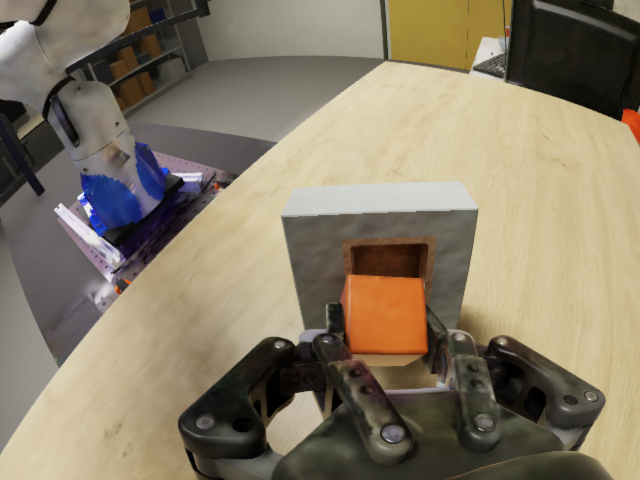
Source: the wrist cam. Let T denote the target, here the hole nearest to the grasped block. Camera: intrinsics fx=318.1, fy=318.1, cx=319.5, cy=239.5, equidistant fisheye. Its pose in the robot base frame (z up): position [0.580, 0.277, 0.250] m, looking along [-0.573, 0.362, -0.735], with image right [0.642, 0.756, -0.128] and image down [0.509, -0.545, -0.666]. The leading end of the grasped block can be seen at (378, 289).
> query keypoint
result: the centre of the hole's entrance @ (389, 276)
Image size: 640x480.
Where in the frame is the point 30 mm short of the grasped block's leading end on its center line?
(379, 343)

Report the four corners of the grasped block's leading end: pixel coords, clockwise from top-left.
(347, 272), (424, 276), (402, 302), (339, 299)

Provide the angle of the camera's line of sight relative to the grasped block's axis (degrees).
69 deg

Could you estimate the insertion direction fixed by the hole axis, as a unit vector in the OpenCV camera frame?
[0.12, -0.53, 0.84]

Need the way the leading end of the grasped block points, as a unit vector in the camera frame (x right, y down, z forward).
[0.06, -0.86, 0.50]

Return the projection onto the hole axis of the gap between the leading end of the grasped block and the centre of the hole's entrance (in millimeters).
11.2 mm

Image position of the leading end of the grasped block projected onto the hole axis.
(390, 288)

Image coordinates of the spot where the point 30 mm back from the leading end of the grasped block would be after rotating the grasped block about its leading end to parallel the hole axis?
(380, 330)

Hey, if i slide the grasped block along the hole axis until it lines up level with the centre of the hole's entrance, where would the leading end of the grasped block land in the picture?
(378, 276)

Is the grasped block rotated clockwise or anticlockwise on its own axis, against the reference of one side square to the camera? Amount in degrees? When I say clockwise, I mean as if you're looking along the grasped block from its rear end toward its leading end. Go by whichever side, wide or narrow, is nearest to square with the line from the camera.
Clockwise, 12 deg

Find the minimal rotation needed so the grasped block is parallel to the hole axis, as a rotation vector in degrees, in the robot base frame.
[-20, -20, 0]

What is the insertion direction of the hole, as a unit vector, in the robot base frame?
[-0.68, 0.68, -0.28]

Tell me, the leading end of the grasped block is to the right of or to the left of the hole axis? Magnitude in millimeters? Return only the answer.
Left, 6.5 mm

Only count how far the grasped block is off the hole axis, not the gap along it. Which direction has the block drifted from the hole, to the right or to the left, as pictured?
It has drifted to the left.

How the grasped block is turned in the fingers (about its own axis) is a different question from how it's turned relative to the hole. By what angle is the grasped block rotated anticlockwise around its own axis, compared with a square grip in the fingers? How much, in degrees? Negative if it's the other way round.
-1

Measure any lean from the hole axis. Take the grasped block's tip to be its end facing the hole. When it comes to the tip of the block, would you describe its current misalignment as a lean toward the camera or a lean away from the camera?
Toward

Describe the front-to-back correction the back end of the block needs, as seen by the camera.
Leaning toward the camera

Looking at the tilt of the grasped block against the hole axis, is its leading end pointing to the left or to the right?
Right

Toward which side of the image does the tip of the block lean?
Right

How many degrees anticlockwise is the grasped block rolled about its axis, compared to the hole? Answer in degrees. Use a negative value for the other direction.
-11

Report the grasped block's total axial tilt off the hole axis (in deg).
28 deg
